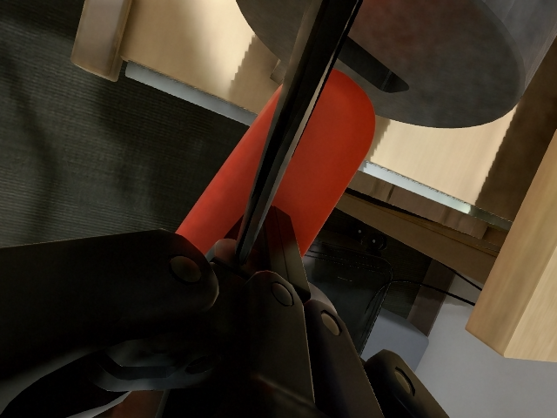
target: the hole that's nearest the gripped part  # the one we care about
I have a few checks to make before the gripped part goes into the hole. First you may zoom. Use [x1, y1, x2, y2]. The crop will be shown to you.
[220, 30, 520, 330]
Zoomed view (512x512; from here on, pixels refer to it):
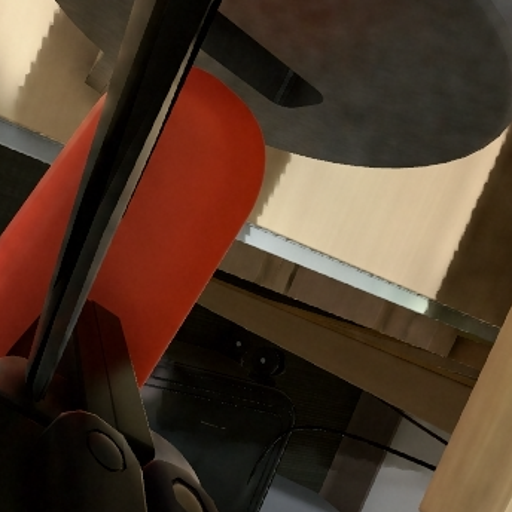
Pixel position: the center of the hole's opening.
[238, 54]
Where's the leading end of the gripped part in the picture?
[219, 92]
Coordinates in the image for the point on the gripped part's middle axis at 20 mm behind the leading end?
[163, 176]
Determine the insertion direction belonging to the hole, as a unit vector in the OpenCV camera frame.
[0.45, -0.89, -0.10]
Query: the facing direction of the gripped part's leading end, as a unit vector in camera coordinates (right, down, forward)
[0.55, -0.83, -0.07]
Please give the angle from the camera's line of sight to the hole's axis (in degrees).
67
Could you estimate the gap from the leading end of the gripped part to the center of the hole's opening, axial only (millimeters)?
10.5
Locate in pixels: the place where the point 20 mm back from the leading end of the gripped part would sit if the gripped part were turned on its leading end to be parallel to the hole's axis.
[172, 182]
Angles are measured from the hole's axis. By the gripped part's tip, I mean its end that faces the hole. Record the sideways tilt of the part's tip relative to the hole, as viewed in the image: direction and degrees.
Right, 7°
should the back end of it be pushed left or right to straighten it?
right
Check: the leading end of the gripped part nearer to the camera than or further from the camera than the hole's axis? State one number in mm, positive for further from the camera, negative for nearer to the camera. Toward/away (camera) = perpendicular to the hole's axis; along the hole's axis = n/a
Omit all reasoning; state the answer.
-5.4
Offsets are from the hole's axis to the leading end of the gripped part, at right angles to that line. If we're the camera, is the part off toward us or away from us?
toward us
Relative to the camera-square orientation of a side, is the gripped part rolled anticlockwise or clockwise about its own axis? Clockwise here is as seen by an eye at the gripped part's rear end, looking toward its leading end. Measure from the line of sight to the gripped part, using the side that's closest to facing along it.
clockwise
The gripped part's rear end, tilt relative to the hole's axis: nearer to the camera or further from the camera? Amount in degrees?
1° nearer
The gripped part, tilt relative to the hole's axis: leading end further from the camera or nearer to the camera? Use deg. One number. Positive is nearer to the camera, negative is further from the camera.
-1
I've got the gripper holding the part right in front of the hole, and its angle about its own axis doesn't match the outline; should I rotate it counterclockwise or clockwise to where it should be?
Rotate it 2° clockwise.
